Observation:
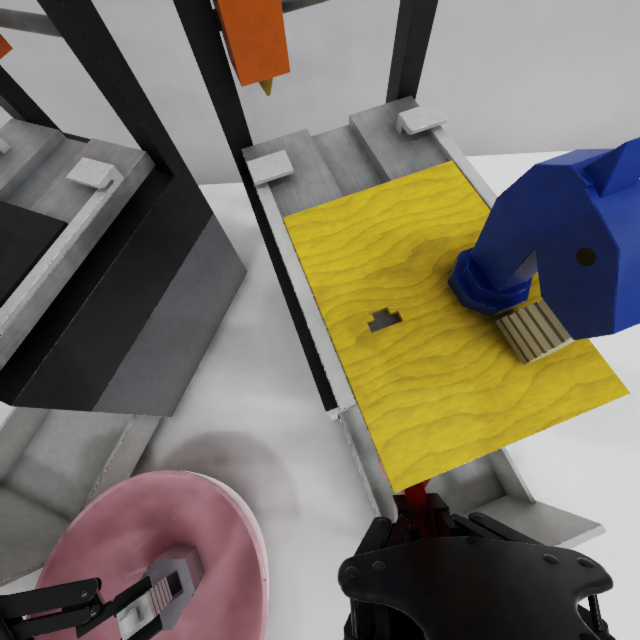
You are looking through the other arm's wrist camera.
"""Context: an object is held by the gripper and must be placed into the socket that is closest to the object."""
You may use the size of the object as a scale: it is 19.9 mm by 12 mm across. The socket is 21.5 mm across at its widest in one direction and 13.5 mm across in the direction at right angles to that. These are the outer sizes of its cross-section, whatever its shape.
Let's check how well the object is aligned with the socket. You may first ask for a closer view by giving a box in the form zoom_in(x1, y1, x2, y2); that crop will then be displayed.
zoom_in(130, 540, 230, 640)
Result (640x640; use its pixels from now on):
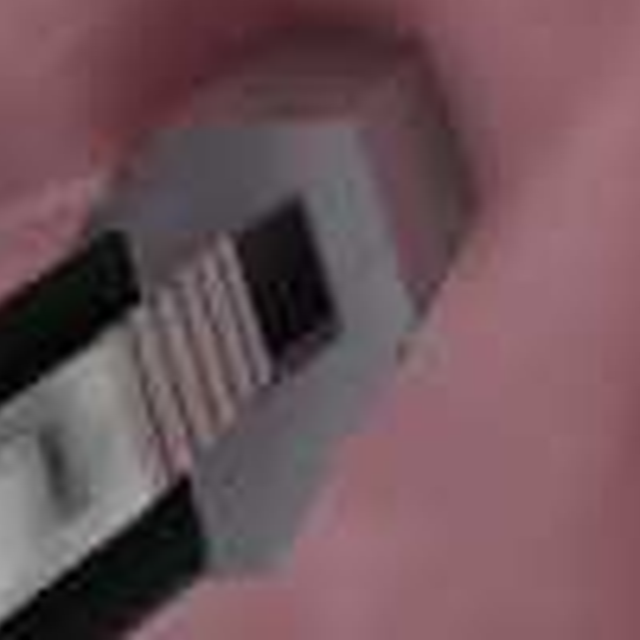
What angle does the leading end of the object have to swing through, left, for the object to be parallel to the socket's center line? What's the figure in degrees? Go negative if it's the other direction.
4
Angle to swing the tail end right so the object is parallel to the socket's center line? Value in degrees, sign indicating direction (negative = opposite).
4
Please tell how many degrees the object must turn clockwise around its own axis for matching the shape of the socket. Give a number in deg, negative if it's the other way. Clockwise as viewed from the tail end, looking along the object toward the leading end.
1
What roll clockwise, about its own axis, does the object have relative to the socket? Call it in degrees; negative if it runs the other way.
-1
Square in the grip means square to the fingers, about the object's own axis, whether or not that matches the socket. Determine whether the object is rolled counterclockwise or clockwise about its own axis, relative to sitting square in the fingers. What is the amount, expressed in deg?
counterclockwise, 1°
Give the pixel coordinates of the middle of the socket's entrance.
(207, 343)
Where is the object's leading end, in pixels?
(136, 388)
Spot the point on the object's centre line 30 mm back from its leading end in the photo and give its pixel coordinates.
(22, 499)
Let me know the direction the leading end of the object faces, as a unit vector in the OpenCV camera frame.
[-0.20, 0.53, 0.83]
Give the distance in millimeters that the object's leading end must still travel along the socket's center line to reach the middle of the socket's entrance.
Hard to tell when looking along the axis: probably 8 to 36 mm. A look from the side would settle it.
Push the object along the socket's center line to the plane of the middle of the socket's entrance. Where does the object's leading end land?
(177, 340)
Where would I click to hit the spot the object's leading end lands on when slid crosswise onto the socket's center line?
(170, 390)
